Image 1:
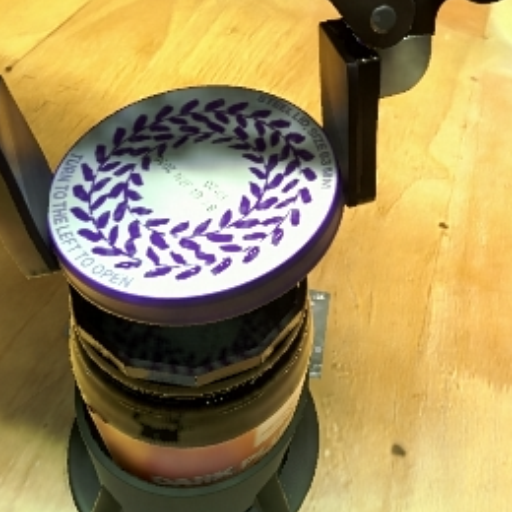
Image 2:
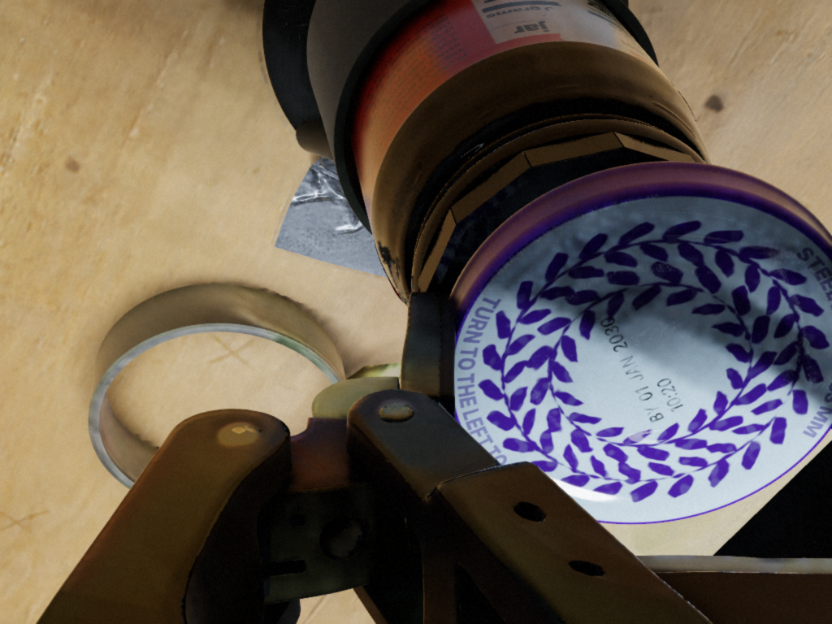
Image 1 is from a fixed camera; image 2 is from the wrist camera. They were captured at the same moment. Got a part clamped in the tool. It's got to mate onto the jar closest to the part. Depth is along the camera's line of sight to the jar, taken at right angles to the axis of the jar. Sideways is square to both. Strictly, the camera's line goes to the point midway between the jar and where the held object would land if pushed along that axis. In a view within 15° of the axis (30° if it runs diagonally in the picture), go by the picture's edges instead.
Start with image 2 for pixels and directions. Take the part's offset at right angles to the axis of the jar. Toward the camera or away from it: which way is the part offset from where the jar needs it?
Toward
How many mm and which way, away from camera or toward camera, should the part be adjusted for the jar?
2.2 mm away from the camera.
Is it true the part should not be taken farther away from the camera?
No
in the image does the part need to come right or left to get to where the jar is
left
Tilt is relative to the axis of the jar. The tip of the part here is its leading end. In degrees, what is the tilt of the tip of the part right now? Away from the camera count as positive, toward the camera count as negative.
+7°
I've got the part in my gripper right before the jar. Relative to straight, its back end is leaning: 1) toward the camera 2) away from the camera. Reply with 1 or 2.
1
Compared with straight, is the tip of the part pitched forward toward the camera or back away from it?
The tip is pitched back away from the camera.
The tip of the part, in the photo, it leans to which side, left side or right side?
right
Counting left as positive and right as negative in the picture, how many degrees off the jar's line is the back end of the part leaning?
7°
